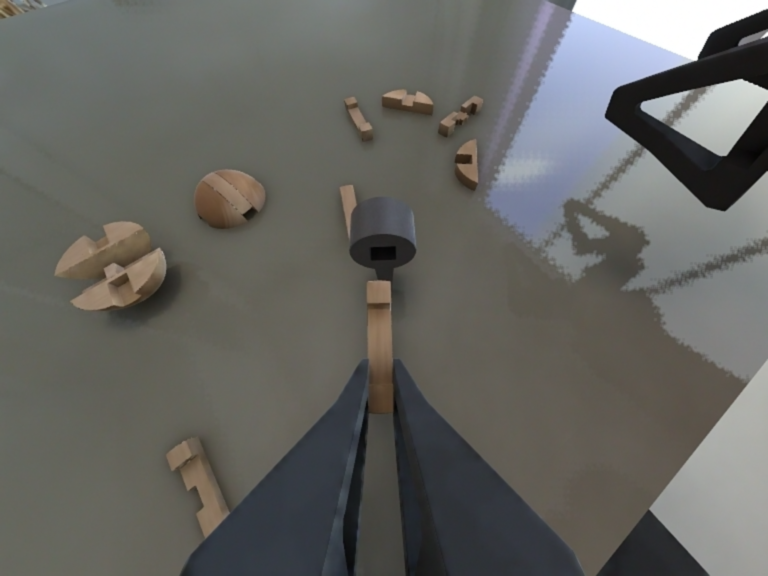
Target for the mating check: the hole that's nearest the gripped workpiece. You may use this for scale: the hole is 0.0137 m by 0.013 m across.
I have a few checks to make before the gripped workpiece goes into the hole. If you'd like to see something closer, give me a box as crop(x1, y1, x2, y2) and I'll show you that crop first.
crop(300, 240, 450, 390)
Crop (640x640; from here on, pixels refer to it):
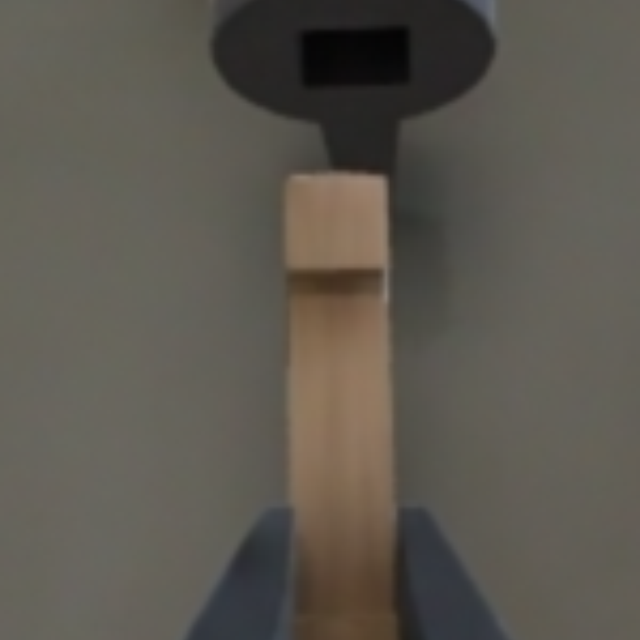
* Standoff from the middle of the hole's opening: 15.8 mm
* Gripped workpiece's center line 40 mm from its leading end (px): (343, 545)
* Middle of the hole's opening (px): (354, 58)
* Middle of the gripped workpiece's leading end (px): (335, 178)
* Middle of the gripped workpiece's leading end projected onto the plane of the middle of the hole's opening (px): (333, 60)
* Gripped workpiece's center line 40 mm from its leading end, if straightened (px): (340, 543)

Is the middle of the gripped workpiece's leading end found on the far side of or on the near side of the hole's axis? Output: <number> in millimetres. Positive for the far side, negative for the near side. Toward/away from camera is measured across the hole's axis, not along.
0.2

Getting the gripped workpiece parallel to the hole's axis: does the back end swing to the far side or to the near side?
Near side

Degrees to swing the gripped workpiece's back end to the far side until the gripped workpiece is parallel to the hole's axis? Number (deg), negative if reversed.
-8

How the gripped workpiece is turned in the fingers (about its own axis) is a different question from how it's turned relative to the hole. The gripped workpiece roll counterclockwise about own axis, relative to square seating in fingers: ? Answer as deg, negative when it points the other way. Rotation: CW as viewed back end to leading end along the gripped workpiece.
0

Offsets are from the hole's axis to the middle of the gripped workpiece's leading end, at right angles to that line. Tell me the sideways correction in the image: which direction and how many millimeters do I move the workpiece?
Right, 2.5 mm
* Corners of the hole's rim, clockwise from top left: (291, 31), (411, 26), (410, 84), (302, 88)
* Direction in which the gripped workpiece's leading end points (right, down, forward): [-0.03, -0.96, 0.28]
